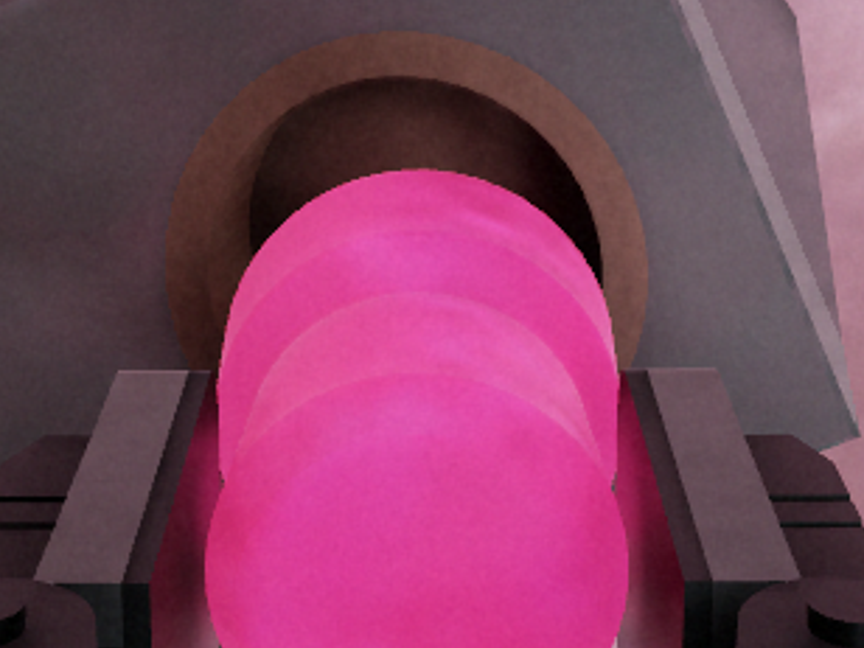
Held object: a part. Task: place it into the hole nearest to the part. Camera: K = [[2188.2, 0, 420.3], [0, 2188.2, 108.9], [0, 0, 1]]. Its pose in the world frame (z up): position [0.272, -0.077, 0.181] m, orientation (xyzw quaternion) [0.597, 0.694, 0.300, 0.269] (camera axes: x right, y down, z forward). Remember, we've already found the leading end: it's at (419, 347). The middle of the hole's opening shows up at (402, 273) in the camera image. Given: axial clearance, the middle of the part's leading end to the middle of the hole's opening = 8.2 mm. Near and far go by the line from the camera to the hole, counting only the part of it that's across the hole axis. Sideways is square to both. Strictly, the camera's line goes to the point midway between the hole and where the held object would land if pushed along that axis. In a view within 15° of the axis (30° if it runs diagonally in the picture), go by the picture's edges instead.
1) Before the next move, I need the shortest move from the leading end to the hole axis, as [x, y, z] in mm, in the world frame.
[-2.9, -3.1, -3.0]
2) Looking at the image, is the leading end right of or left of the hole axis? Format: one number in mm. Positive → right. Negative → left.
+4.5
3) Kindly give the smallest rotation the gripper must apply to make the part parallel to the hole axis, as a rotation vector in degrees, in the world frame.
[7, -4, 4]
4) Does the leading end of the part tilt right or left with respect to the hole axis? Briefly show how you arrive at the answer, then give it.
Leading end at (419, 347)
30 mm back along its center line: (417, 490)
If it were straight, that would be at (362, 457)
The difference has a component of 64.5 px right
At about 13.78 px/mm, that's 64.5 / 13.78 = 4.7 mm
Its back end leans asin(4.7 / 30) = 9° that way, so its leading end points left
=> Left
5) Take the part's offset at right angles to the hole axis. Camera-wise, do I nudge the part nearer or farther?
nearer
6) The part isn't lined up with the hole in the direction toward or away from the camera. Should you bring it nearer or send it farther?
Nearer
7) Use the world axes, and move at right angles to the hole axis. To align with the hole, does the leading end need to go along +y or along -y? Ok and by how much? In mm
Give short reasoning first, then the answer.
Move right ≈ -4.5 mm, along [0.17, 0.91, 0.38]
Move farther from the camera ≈ -2.7 mm, along [0.79, -0.36, 0.50]
y: -4.5 × 0.91 + -2.7 × -0.36 = -3.1 mm
=> 3.1 mm -y
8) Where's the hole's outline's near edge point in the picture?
(499, 102)
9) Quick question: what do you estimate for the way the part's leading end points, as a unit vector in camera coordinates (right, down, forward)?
[0.00, -0.24, 0.97]
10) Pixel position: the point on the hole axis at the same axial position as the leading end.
(388, 295)
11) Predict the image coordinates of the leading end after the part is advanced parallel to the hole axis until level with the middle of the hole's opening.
(431, 323)
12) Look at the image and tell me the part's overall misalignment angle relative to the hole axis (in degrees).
9
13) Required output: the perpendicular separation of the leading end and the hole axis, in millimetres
5.2
